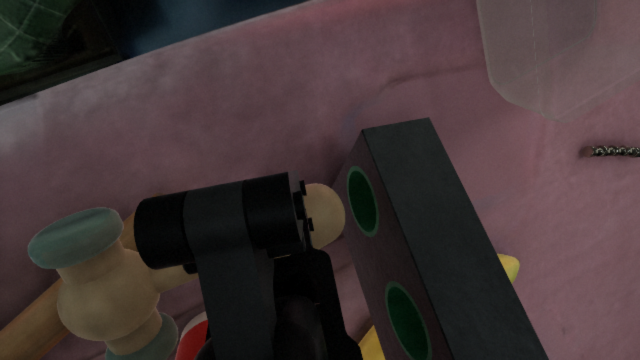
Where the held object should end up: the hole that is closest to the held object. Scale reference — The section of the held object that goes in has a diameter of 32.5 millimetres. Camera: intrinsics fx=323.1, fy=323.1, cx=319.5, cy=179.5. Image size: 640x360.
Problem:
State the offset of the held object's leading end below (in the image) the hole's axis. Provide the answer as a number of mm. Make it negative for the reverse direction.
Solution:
-0.7

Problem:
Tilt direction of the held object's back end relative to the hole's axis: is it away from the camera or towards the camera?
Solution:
Towards

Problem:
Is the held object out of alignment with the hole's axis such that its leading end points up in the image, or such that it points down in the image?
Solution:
Up
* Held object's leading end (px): [339, 205]
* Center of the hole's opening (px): [361, 201]
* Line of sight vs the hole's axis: 68°
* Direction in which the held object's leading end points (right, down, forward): [0.90, -0.32, 0.31]
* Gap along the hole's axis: 12.5 mm
